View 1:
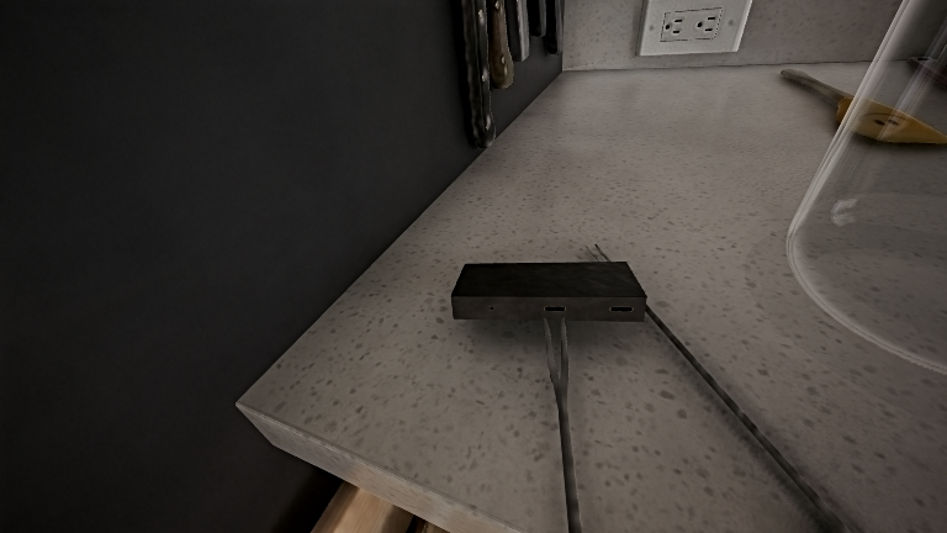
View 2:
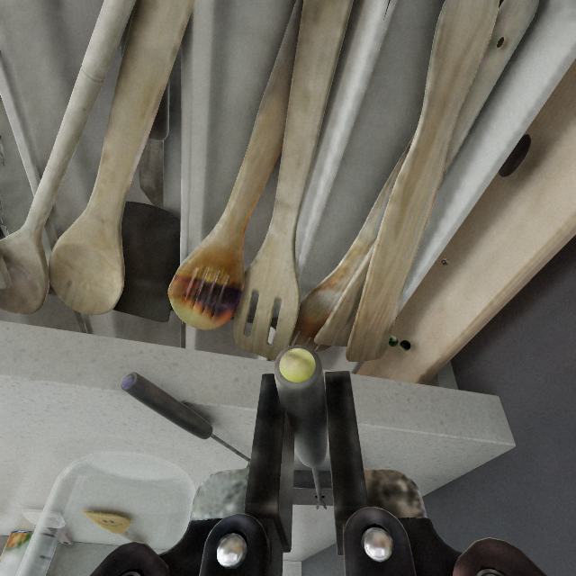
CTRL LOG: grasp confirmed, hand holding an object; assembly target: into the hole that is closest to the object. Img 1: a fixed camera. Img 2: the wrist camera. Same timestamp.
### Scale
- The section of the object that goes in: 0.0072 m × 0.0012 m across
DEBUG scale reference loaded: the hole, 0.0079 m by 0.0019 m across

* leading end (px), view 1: (553,318)
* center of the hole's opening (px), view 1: (554,308)
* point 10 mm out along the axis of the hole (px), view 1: (556,322)
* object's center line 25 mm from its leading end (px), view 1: (559,377)
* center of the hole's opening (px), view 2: (319,497)
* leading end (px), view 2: (321,508)
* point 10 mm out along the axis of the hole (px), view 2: (319,497)
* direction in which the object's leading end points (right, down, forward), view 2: [0.09, 0.60, 0.80]
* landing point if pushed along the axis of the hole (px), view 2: (321,507)
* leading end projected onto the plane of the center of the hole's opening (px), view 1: (551,293)

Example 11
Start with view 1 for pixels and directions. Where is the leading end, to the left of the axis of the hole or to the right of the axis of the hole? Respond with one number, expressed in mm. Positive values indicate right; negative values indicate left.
-0.7

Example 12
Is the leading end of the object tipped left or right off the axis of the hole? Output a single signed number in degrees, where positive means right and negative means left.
0

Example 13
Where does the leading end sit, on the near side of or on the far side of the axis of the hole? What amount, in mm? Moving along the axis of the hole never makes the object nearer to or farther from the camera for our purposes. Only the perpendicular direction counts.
6.7 mm to the near side

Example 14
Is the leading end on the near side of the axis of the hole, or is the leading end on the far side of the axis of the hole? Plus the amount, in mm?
6.7 mm to the near side

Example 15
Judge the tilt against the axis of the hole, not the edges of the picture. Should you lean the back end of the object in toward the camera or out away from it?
toward

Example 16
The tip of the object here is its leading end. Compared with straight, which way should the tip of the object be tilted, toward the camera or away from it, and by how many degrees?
Away from the camera, 10°

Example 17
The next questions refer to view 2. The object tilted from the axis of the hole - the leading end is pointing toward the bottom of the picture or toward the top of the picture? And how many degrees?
10 degrees down

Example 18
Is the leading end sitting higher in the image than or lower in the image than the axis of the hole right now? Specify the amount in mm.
6.6 mm lower
